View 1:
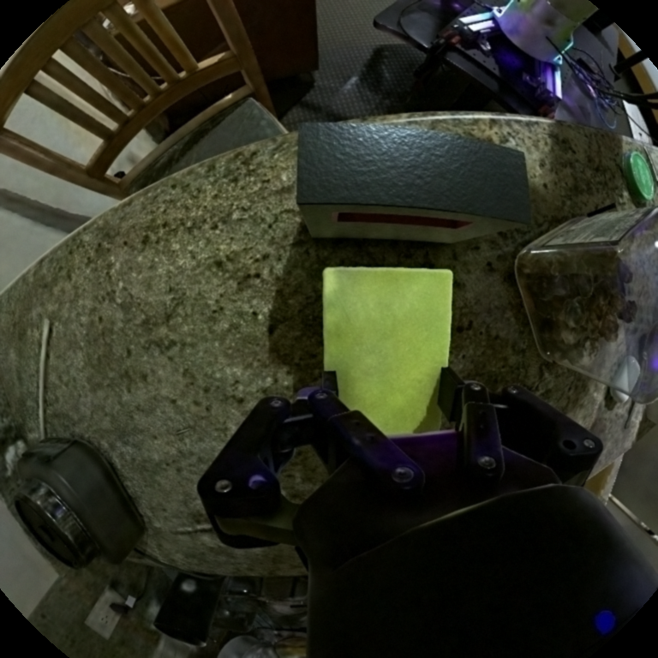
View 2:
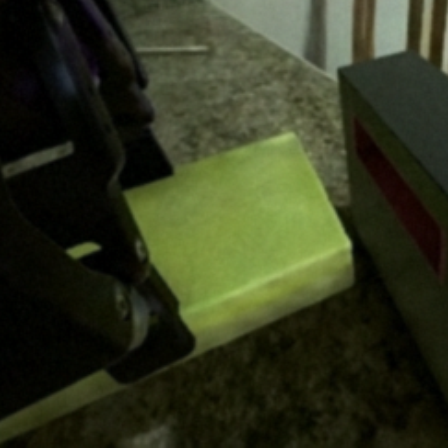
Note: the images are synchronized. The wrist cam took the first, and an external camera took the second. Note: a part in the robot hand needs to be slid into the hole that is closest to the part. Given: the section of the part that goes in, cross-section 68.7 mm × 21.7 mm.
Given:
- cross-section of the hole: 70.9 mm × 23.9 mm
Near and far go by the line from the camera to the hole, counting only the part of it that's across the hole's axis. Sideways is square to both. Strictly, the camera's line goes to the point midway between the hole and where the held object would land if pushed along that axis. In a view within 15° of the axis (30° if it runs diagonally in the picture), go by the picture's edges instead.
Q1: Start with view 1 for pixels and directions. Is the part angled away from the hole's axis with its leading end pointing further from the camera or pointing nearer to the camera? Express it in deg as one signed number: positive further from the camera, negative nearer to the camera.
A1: 0
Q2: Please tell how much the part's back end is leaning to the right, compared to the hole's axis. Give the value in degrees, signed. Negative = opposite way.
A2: 1
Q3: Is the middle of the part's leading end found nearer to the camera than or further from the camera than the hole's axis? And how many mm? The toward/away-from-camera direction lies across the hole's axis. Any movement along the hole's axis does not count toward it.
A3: Further, 1.4 mm
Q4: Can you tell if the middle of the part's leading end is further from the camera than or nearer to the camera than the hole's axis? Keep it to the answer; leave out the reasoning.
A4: Further
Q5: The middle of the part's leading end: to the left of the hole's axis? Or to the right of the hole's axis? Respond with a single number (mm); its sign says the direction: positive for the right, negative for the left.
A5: -9.4
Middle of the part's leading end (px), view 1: (387, 267)
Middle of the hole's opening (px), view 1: (404, 220)
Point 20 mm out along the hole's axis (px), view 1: (405, 257)
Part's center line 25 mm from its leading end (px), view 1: (386, 314)
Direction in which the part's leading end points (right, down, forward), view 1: [-0.01, -0.98, -0.18]
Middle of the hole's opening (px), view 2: (389, 183)
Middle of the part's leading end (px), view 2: (322, 195)
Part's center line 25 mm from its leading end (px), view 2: (260, 218)
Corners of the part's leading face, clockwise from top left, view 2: (295, 129), (353, 242), (358, 284), (301, 165)
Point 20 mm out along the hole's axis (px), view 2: (342, 200)
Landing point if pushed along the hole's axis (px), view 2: (380, 175)
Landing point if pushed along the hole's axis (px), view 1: (387, 220)
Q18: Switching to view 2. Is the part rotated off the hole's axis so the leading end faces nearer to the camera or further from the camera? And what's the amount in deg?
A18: 0°
